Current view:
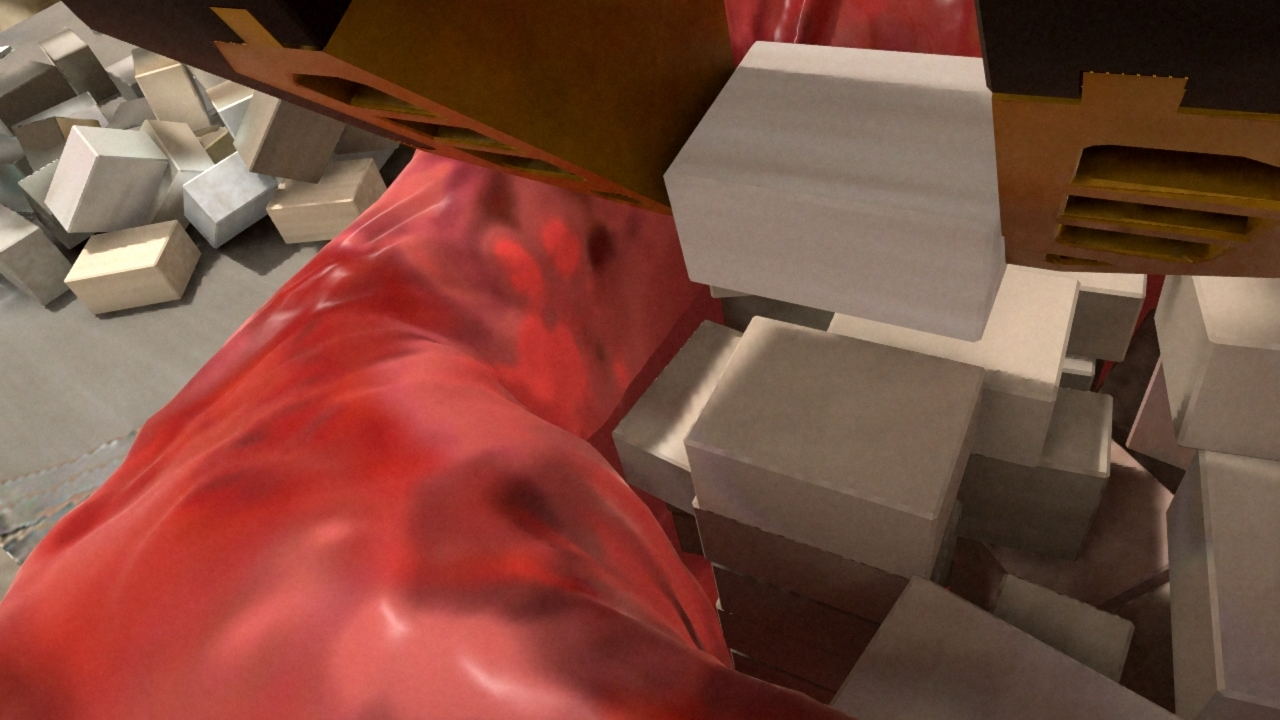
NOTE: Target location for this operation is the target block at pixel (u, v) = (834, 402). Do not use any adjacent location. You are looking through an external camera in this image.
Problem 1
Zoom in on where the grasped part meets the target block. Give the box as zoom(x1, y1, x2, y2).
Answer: zoom(570, 30, 1260, 720)
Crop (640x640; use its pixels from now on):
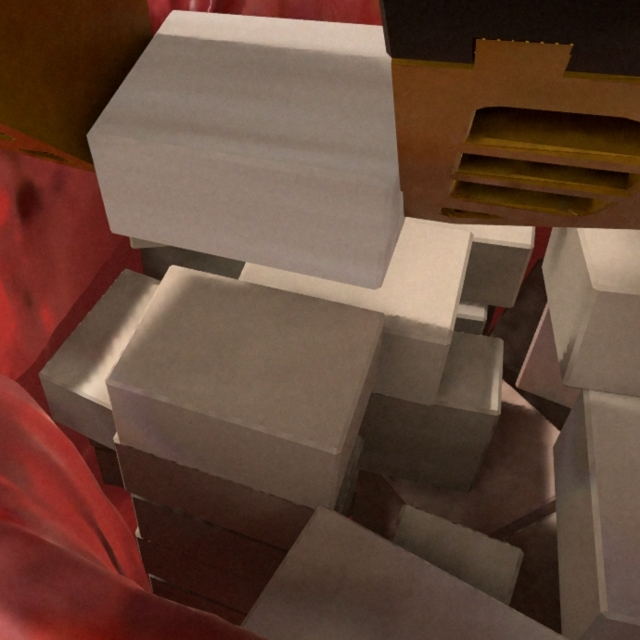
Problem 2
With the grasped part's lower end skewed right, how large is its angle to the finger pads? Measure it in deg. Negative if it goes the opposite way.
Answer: 0
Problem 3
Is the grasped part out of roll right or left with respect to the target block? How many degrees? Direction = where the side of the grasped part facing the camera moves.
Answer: Left, 1°
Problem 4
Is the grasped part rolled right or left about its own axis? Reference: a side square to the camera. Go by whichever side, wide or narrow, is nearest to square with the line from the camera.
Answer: Left
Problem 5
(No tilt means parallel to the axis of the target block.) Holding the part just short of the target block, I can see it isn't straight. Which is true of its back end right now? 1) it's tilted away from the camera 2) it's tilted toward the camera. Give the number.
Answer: 2
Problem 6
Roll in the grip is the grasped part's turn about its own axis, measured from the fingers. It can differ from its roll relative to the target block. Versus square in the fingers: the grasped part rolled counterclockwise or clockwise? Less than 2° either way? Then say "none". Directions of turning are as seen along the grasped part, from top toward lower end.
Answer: none
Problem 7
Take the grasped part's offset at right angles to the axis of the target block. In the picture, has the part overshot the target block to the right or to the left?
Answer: It has overshot to the right.
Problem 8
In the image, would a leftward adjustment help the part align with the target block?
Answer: Yes
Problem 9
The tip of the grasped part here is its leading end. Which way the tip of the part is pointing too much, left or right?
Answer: It points too much to the right.
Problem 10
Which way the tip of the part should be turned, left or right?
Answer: It should be turned to the left.
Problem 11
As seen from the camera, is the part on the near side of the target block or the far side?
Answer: far
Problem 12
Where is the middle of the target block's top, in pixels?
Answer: [245, 345]
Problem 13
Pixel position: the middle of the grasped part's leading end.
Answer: [268, 190]
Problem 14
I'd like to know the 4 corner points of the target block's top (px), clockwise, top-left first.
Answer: [170, 260], [389, 310], [340, 455], [101, 381]
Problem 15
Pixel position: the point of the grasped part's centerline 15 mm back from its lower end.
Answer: [265, 99]
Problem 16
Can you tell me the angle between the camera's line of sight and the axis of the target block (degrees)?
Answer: 39°
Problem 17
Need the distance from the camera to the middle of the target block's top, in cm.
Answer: 12.5 cm
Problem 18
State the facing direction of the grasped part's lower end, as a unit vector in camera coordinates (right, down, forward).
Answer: [0.22, 0.62, 0.75]
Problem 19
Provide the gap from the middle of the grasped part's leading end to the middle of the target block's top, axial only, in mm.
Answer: 24.7 mm
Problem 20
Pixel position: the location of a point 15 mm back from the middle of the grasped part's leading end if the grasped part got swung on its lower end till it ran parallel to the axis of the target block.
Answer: [270, 94]
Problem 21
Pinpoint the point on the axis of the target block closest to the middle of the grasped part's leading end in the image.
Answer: [243, 224]
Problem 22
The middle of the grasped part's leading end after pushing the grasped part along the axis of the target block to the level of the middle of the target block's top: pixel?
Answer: [267, 312]
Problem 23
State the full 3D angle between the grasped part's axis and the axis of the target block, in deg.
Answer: 4°
